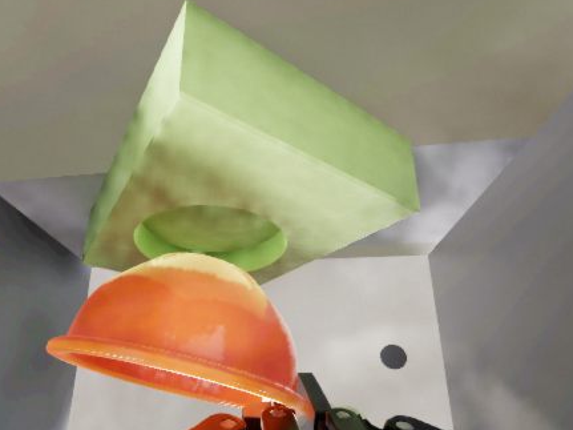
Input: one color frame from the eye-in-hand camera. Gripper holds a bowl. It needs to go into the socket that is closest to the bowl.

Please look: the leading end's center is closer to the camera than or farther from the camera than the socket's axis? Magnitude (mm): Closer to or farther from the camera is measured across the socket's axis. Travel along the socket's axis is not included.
Closer, 15.3 mm

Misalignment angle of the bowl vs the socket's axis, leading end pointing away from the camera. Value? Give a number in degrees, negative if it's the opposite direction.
1

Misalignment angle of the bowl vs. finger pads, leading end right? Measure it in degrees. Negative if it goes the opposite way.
12

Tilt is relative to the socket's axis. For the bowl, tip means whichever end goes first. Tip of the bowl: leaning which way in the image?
Right

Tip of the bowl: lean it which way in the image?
Left

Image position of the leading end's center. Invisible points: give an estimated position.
(205, 277)

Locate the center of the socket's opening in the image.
(210, 246)

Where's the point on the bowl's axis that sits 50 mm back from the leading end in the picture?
(178, 381)

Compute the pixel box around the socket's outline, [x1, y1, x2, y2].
[133, 204, 286, 274]

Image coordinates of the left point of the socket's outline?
(134, 242)

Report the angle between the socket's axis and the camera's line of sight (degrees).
64 degrees

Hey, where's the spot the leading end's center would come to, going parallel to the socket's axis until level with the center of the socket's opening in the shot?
(207, 232)

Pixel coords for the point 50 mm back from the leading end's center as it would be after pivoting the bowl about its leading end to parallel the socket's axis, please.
(200, 385)
